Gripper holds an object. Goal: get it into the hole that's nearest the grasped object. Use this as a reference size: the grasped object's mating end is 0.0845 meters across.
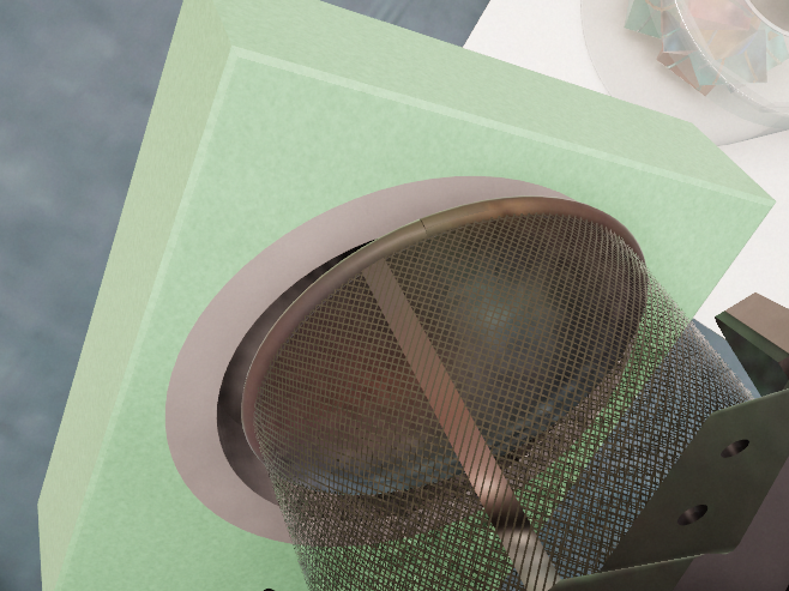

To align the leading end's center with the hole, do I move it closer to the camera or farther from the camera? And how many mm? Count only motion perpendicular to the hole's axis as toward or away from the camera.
15 mm farther
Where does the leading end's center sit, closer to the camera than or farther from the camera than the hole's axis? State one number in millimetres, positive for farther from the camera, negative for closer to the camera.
-15
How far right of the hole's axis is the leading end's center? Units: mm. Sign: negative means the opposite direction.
+9
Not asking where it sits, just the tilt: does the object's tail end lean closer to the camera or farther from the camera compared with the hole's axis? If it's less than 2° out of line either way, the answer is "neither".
Farther
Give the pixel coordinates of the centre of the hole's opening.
[417, 389]
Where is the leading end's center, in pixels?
[450, 358]
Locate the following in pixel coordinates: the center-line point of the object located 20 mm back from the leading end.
[491, 439]
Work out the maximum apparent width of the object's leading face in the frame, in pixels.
434
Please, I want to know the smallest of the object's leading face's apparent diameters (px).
243
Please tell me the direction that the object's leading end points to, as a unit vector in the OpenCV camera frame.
[-0.36, -0.74, 0.57]
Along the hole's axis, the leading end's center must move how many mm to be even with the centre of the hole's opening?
10 mm
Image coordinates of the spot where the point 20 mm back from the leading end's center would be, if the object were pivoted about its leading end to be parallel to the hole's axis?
[488, 430]
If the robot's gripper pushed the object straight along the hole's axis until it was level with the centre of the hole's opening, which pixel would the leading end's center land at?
[433, 325]
